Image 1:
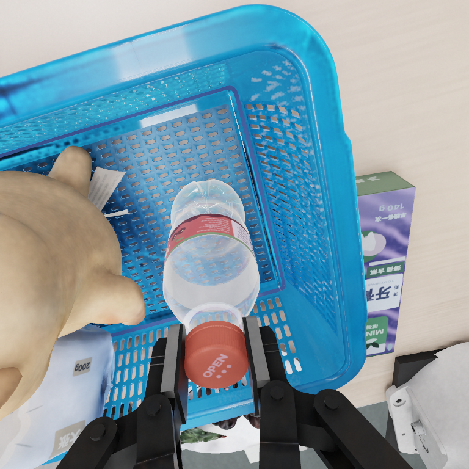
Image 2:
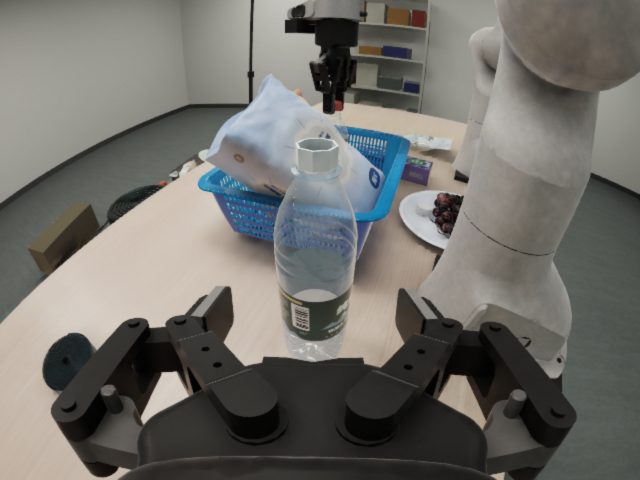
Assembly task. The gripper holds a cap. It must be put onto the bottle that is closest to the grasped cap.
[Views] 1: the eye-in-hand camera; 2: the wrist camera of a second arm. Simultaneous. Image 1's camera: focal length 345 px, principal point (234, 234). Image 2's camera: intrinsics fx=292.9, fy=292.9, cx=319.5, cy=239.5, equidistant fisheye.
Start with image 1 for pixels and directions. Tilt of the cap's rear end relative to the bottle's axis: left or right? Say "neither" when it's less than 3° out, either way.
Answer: neither
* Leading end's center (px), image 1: (215, 343)
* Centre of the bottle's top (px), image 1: (214, 328)
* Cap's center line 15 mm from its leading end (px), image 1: (216, 369)
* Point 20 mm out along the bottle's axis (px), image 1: (215, 361)
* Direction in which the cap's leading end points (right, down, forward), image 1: [-0.08, -0.49, 0.87]
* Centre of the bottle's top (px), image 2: (333, 113)
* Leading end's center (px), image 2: (333, 109)
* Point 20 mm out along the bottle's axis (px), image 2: (333, 103)
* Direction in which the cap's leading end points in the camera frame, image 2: [-0.02, 0.78, 0.62]
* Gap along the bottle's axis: 9.2 mm
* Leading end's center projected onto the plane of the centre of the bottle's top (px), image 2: (333, 113)
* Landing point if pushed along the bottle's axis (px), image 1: (214, 329)
